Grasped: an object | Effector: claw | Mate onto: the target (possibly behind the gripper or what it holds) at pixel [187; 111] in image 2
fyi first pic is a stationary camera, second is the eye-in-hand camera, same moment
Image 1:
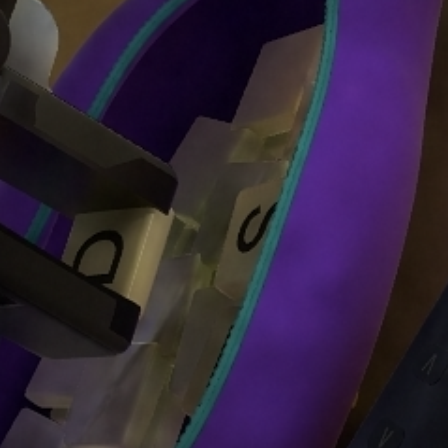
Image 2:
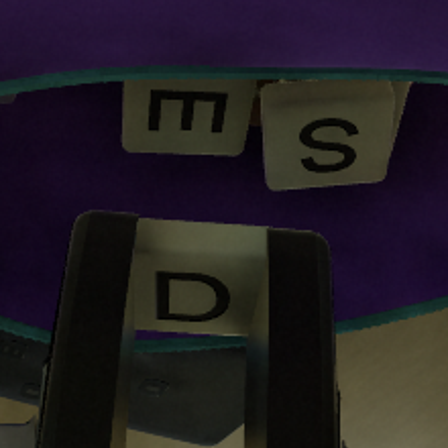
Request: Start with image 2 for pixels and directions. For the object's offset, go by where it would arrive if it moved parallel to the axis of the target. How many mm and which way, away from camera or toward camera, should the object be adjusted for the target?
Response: 1.6 mm toward the camera.
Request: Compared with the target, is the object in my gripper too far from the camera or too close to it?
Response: It's too far from the camera.
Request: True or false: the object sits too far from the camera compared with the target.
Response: True
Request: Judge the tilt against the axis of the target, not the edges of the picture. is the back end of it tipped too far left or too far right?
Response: left
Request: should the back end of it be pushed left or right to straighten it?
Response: right
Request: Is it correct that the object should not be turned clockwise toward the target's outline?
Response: No
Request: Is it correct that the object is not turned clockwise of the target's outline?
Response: Yes
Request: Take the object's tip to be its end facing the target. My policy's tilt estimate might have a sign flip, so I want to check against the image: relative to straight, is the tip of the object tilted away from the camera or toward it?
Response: The tip is tilted toward the camera.
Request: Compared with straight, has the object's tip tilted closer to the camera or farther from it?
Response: Closer to the camera.
